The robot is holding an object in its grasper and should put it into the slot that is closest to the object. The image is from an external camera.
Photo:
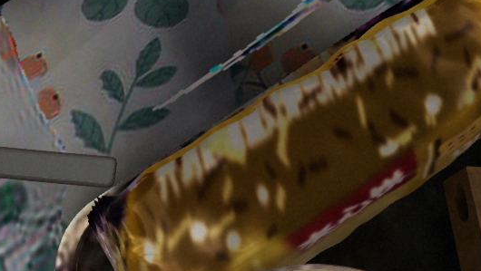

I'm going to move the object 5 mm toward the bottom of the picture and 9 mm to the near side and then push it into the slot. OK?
Not yet. Swing the object's back end 3 degrees toward the bottom of the picture and 5 degrees to the far side, pivoting on its leading end. Then make that move, and guide it straight in.
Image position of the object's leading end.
(115, 172)
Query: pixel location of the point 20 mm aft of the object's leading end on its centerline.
(56, 166)
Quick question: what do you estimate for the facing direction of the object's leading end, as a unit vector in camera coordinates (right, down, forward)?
[0.96, 0.13, 0.25]
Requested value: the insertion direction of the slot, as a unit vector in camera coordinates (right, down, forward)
[0.98, 0.07, 0.17]
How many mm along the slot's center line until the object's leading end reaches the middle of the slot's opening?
131 mm
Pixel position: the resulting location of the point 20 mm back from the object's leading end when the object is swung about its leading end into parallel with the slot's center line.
(57, 169)
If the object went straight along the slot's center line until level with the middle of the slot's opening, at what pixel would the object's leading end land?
(447, 188)
